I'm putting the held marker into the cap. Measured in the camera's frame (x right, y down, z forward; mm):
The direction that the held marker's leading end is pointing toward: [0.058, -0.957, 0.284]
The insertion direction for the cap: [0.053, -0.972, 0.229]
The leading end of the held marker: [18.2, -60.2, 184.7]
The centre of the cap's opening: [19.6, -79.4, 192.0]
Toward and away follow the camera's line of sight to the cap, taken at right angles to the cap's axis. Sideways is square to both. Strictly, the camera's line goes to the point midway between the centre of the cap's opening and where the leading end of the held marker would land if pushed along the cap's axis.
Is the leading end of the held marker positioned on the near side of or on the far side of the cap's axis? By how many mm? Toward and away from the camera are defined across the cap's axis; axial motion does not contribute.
2.8 mm to the near side
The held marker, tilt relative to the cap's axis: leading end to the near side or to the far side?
far side
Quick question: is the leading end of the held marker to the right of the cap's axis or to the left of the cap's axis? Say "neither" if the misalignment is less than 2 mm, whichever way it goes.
neither
